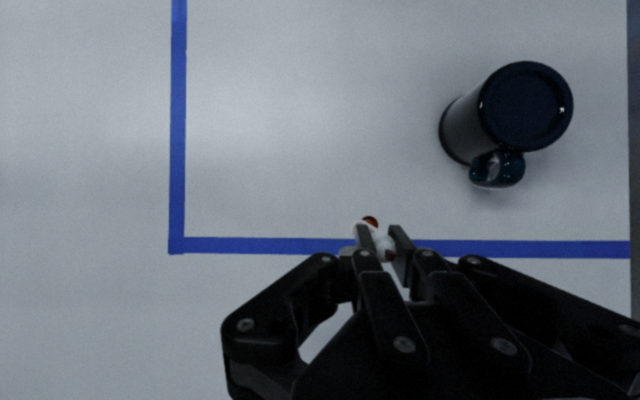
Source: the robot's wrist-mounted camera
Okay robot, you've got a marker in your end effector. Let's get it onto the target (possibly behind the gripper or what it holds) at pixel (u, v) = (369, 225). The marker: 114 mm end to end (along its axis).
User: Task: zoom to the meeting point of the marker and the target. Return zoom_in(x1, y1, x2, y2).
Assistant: zoom_in(320, 170, 420, 270)
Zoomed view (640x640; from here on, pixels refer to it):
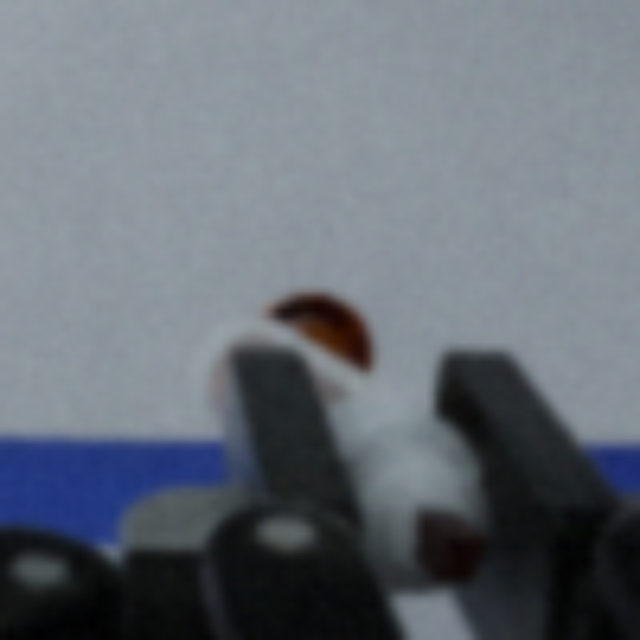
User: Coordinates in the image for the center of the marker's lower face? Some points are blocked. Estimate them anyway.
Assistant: (254, 376)
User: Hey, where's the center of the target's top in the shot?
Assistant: (317, 357)
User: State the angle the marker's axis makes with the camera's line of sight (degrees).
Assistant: 11
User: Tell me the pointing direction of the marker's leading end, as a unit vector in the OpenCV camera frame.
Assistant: [0.01, -0.02, 1.00]
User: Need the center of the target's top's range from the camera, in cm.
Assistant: 25.2 cm
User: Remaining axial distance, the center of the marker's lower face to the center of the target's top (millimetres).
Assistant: Can't tell exactly when looking along the axis: about 0 to 22 mm. A look from the side would help.
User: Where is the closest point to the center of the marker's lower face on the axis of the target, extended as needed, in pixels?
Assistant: (321, 360)
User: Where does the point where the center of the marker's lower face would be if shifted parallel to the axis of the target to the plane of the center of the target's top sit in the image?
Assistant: (251, 373)
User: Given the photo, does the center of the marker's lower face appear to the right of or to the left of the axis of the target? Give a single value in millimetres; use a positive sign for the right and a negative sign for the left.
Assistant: -9.6
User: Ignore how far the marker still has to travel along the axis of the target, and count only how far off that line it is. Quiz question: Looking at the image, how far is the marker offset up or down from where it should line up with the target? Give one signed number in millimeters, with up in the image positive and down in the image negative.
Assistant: -2.4 mm
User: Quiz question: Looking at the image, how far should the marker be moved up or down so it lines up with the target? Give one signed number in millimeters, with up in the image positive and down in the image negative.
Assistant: +2.4 mm
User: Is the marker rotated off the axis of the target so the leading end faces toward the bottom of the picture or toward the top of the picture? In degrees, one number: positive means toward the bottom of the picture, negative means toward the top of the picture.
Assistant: -2
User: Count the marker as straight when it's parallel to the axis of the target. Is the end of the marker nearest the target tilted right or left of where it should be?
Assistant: left
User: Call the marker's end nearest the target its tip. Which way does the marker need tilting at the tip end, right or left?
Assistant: Right
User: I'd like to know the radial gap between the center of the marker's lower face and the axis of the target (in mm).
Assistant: 9.9
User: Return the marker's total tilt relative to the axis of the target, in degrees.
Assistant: 3
